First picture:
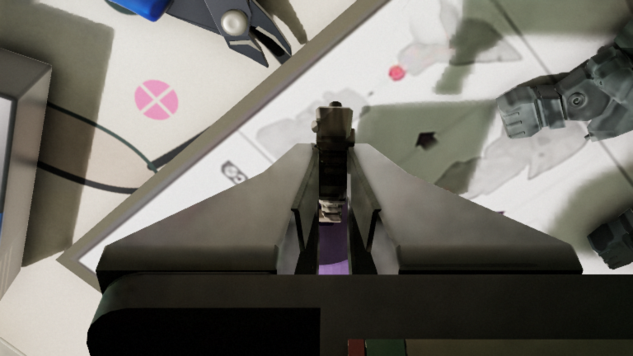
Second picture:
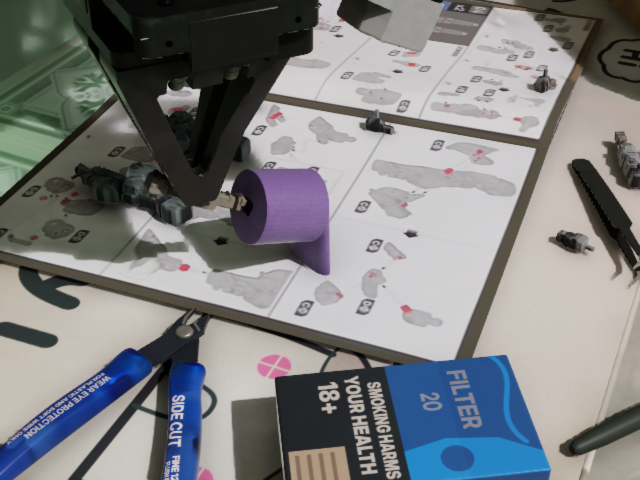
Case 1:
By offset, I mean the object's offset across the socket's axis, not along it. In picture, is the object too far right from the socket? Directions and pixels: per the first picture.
Yes

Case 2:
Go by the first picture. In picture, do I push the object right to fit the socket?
No

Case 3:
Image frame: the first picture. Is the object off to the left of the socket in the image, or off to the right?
It's off to the right.

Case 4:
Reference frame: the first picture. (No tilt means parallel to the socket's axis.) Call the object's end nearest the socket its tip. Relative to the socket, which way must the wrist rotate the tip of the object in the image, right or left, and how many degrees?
Right, 2 degrees

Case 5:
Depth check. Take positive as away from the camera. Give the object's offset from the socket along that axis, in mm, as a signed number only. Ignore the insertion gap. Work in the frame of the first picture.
-0.6

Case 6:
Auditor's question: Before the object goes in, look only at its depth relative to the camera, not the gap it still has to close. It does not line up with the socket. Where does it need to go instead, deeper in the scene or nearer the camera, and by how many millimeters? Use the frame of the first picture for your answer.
Deeper in the scene, 0.6 mm

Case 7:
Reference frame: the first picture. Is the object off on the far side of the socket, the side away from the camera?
No

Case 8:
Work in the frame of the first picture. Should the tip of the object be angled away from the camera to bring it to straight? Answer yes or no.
no

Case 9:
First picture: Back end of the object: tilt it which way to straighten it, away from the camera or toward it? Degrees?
Away from the camera, 13°
